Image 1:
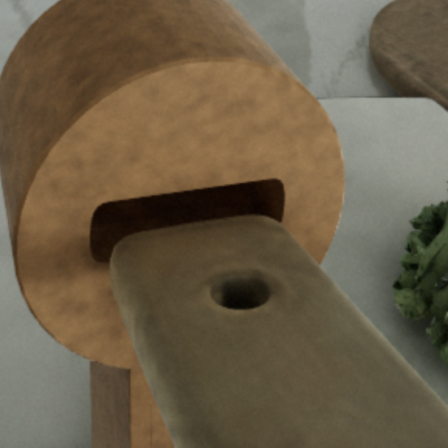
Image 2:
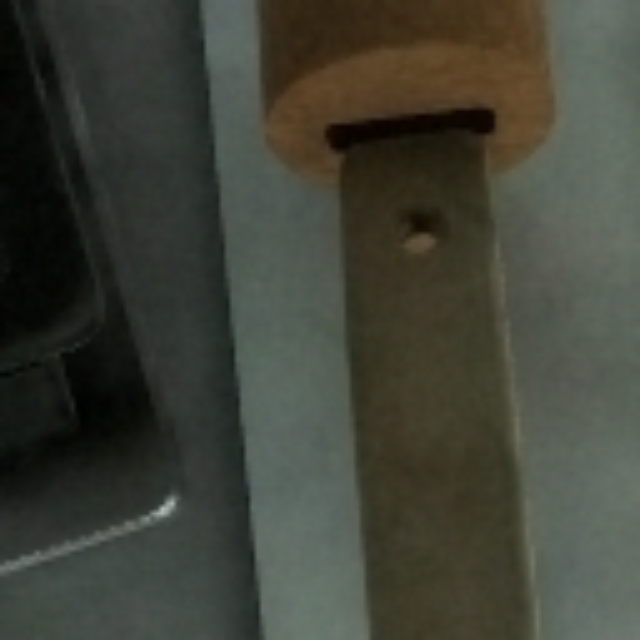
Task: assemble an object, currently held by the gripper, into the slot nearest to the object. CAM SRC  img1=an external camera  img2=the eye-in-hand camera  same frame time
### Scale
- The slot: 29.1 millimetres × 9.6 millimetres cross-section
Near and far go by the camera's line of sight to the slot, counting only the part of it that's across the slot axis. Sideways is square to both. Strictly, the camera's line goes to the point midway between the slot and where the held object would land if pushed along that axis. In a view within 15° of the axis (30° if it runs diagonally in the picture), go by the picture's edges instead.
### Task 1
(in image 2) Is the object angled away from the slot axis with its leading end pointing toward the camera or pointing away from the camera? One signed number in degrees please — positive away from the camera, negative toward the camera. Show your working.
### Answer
If it were straight, the object would be seen about 62° from end-on
It's seen about 53° from end-on
Its back end leans 62 - 53 = 9° toward the camera, so its leading end points away from the camera
Answer: 9
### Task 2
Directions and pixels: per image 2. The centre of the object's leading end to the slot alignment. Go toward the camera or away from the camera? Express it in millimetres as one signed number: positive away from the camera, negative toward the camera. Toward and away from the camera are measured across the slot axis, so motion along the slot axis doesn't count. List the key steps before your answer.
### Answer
Image 2: leading end at (411, 141), slot at (410, 130)
Image 1: leading end at (189, 239), slot at (190, 219)
Let g be the gap along the axis, d the offset away from image 2's camera, and s the offset to the right in image 2
s ≈ 0.0 mm
In image 2 it looks 1.9 mm out along the axis: 0.88 g + 0.48 d = 1.9
In image 1 it looks -1.3 mm across the axis (right is positive): -0.49 d + 0.87 s = -1.3
Solving: g = 0.7 mm, d = 2.7 mm
Answer: -2.7
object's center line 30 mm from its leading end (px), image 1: (271, 366)
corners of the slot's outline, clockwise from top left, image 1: (90, 204), (286, 176), (282, 233), (88, 265)
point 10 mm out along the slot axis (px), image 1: (212, 264)
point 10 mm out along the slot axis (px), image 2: (414, 184)
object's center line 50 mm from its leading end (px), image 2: (433, 403)
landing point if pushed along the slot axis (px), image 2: (411, 138)
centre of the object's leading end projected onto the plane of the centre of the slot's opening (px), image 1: (188, 236)
